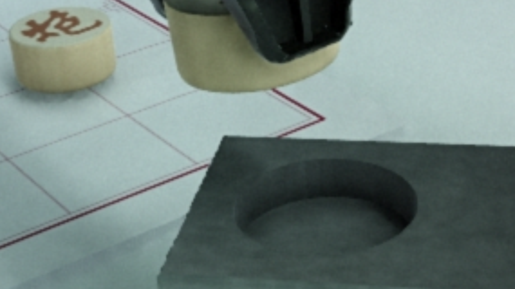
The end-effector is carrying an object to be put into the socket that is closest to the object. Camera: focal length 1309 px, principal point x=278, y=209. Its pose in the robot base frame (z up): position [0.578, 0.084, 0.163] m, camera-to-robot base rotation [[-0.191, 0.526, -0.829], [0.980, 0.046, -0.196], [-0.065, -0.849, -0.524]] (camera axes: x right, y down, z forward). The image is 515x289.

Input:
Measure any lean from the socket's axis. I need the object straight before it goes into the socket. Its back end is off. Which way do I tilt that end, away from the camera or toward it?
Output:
Toward the camera.
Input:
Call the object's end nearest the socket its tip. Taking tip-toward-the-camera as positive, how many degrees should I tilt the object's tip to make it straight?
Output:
-3 degrees
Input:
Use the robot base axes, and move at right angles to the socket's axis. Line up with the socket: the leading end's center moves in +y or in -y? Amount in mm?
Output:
+y, 9.1 mm
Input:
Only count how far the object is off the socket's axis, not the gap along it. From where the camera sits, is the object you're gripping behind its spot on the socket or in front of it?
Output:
Behind
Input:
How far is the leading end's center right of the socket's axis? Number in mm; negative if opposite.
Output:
-8.6
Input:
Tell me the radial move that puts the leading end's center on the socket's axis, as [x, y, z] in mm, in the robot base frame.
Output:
[1.4, 9.1, 0.0]
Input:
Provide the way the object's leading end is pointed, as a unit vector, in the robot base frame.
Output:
[0.03, 0.09, -1.00]
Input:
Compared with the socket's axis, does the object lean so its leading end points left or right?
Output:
right
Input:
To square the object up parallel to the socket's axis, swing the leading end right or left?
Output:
left
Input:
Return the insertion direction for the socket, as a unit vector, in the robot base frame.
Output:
[0.00, 0.00, -1.00]
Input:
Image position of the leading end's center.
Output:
x=259, y=61
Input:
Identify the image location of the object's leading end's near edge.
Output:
x=259, y=94
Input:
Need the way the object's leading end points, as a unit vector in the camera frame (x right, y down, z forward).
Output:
[0.15, 0.87, 0.48]
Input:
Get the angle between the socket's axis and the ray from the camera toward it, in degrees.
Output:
58°
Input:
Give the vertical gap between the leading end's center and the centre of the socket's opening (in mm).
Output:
23.9 mm
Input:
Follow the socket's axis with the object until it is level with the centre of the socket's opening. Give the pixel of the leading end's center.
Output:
x=270, y=197
